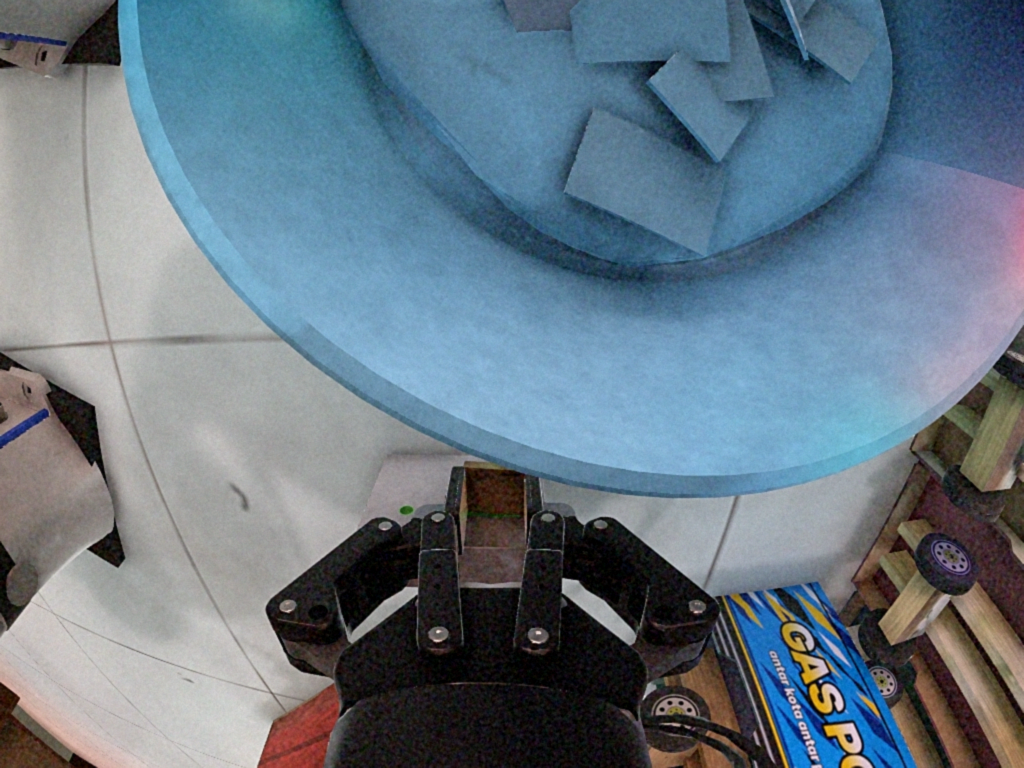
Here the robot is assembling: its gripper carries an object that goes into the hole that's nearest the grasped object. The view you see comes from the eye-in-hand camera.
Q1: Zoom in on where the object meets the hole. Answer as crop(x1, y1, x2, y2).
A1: crop(400, 400, 540, 540)
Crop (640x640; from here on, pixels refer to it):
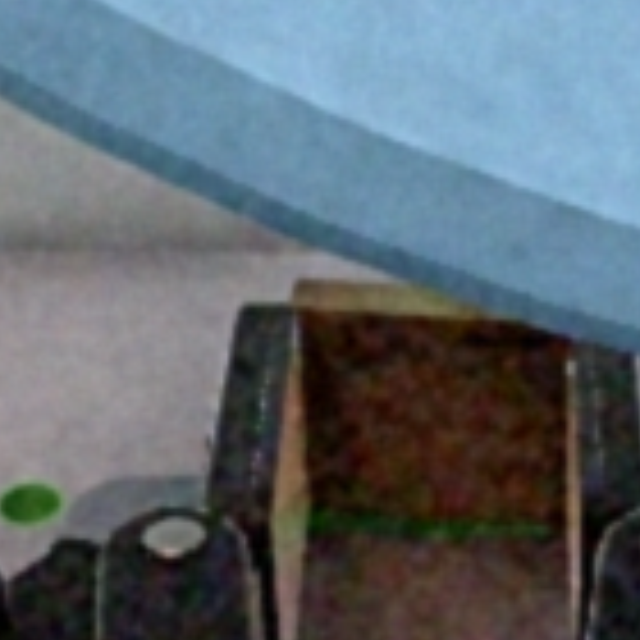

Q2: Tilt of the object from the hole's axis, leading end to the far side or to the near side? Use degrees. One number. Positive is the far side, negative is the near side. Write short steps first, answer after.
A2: If it were straight, the object would be seen about 50° from end-on
It's seen about 54° from end-on
Its rear end leans 54 - 50 = 4° to the far side, so its leading end points to the near side
=> -4

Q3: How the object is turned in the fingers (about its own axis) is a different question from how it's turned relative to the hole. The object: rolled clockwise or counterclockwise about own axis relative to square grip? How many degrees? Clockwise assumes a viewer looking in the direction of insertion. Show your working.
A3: Across its leading end, its midline runs from [302, 493] to [579, 513]
Square in the fingers, that would run from [300, 503] to [579, 503]
So it's rolled about 7° clockwise
=> clockwise, 7 deg

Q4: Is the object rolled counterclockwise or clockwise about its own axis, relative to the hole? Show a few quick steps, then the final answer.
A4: Across its leading end, its midline runs from [302, 493] to [579, 513]
Matched to the hole, that would run from [301, 502] to [579, 505]
So it's rolled about 6° clockwise
=> clockwise

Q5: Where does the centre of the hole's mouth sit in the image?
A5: [444, 512]

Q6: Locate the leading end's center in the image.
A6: [440, 504]

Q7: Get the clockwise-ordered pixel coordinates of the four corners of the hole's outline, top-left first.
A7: [304, 491], [586, 492], [588, 532], [299, 531]

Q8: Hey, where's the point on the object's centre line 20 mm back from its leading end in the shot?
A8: [437, 337]

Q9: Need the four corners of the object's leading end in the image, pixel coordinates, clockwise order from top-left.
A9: [307, 478], [581, 497], [577, 529], [297, 509]

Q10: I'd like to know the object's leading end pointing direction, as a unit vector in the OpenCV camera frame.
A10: [0.00, 0.93, 0.36]

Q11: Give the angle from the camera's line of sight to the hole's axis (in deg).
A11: 50 deg

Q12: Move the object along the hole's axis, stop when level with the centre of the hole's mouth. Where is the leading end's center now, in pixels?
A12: [440, 512]
